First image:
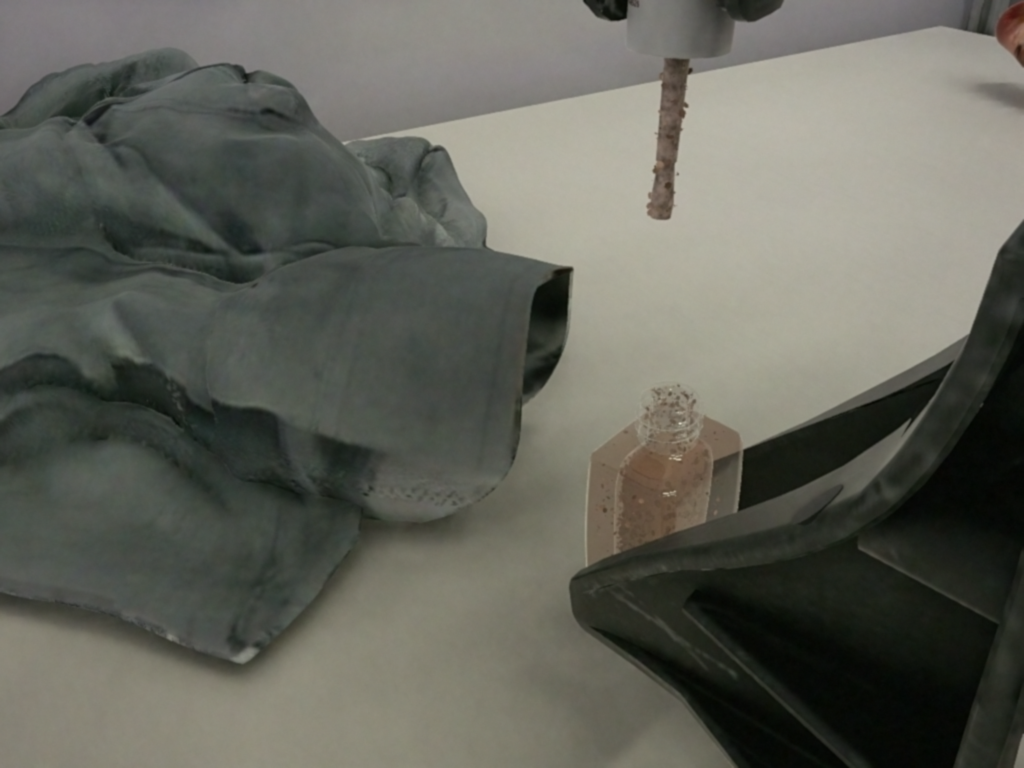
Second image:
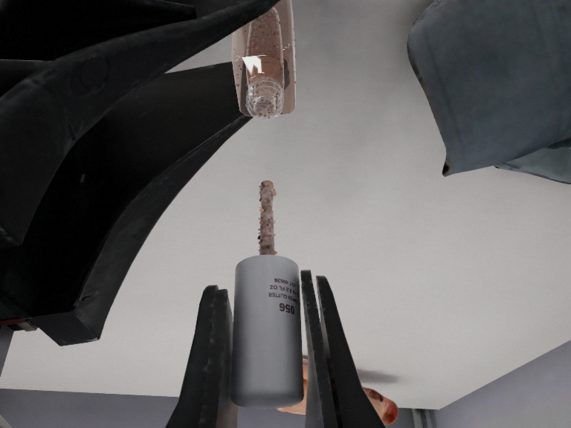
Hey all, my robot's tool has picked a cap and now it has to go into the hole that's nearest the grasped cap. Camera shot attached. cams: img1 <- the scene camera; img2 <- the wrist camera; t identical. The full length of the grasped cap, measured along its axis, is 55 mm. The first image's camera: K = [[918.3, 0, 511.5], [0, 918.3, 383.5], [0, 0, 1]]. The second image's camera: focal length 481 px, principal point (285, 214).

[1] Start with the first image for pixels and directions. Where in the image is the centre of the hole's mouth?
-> (670, 396)
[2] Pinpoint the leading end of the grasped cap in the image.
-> (658, 220)
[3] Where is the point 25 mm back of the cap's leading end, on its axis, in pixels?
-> (675, 48)
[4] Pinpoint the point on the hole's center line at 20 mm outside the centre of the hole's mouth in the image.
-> (677, 294)
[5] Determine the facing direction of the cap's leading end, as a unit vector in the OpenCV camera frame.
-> [-0.02, 0.86, 0.51]
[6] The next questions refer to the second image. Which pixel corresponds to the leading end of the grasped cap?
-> (267, 181)
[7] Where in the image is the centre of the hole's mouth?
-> (264, 108)
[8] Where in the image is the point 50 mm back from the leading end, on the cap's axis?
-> (267, 379)
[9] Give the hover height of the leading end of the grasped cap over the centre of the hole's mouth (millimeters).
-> 34.6 mm
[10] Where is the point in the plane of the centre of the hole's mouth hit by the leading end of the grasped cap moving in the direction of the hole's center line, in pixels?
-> (266, 94)
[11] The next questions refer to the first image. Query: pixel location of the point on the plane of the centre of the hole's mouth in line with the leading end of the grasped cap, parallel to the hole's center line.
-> (648, 407)
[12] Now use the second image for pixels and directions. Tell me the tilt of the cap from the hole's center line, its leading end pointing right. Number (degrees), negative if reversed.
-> 0
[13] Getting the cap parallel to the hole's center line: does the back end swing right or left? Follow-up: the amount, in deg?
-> 0 degrees
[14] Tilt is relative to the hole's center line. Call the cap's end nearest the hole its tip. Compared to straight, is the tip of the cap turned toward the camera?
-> Yes
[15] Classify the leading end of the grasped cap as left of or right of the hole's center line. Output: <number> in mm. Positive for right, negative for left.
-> +0.5
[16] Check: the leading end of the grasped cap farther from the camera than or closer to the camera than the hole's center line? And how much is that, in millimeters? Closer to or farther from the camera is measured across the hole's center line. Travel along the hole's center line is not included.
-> closer, 5.4 mm
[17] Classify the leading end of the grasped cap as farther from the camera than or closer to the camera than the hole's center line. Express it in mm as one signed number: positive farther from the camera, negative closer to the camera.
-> -5.4
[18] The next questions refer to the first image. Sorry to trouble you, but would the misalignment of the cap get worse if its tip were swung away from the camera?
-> No
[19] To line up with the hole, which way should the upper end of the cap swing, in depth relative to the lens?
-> Toward the lens
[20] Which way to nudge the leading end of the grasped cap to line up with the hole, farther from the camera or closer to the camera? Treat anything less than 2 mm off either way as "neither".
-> farther
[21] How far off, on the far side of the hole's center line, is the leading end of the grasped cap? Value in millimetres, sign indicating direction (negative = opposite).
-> -4.0
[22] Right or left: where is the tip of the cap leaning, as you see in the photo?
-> left
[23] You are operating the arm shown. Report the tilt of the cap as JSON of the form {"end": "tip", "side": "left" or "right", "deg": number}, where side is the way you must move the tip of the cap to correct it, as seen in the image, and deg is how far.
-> {"end": "tip", "side": "right", "deg": 3}
